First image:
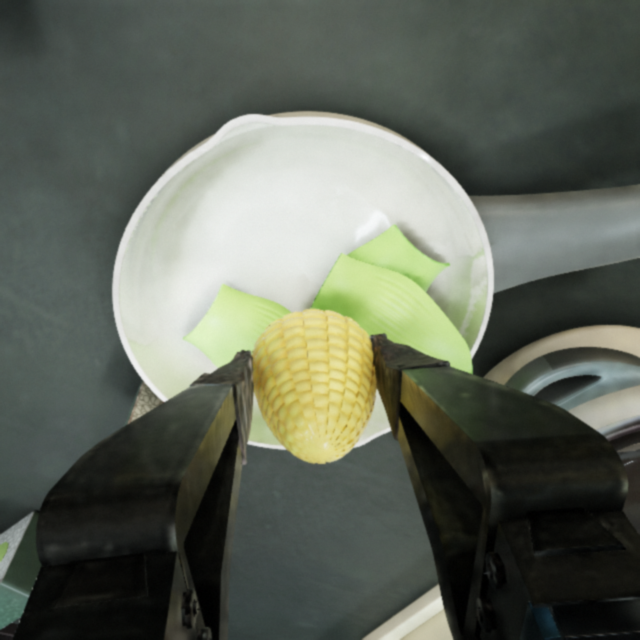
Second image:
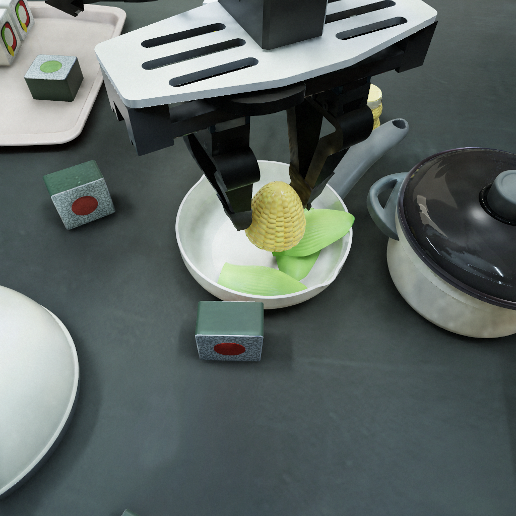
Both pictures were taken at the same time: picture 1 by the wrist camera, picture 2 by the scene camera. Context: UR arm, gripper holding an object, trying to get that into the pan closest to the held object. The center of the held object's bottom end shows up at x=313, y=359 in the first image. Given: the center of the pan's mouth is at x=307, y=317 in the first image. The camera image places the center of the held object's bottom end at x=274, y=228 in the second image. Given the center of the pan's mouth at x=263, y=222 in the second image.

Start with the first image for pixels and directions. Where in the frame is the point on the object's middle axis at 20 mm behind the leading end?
x=317, y=402
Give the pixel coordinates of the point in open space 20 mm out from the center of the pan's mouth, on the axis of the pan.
x=310, y=355
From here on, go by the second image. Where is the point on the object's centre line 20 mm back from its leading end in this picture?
x=276, y=207
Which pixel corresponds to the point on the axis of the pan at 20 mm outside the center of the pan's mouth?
x=265, y=202
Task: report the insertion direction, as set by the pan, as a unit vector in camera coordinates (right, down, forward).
[-0.03, 0.57, 0.82]
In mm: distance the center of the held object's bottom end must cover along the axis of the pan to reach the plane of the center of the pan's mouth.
6.5 mm
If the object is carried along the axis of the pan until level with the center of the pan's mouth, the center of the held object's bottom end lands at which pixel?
x=273, y=234
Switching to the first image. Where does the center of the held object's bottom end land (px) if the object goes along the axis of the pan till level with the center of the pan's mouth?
x=312, y=347
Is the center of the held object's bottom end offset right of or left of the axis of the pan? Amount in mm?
0.7 mm right
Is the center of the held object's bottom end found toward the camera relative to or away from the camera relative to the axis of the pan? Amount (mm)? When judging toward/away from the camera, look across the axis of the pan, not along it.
11.5 mm away
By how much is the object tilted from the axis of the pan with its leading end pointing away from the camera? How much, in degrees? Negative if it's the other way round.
-0.1
